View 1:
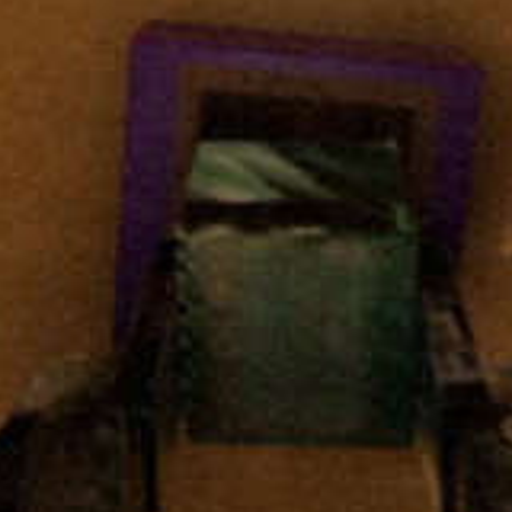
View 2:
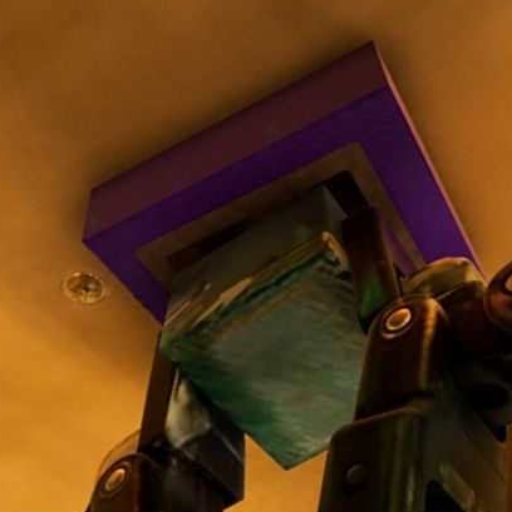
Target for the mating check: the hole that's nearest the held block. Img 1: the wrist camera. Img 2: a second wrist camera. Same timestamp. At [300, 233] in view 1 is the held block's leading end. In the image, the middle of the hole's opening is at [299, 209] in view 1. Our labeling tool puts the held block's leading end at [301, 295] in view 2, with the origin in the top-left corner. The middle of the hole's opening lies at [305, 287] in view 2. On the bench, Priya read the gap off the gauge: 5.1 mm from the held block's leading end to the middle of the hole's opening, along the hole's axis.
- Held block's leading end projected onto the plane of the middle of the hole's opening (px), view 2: [299, 280]
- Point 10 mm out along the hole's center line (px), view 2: [309, 316]
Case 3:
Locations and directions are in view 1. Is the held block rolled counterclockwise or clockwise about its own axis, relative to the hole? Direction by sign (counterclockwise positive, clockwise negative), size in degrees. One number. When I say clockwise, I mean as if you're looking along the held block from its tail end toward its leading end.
6
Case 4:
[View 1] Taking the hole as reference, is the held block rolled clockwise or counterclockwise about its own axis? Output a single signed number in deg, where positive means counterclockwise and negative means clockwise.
6
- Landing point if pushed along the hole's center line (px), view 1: [299, 221]
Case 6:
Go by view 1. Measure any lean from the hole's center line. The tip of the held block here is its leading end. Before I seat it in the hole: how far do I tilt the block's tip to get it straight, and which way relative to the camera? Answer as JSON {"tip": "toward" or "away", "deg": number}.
{"tip": "away", "deg": 7}
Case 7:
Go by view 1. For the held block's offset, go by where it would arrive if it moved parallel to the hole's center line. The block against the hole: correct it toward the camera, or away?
toward the camera
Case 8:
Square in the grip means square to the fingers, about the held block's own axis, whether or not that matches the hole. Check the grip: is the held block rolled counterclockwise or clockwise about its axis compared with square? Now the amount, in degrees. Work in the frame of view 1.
1° counterclockwise
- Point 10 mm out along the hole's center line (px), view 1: [300, 233]
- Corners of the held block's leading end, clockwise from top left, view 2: [173, 274], [322, 180], [420, 314], [283, 390]
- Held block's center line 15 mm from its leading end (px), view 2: [303, 335]
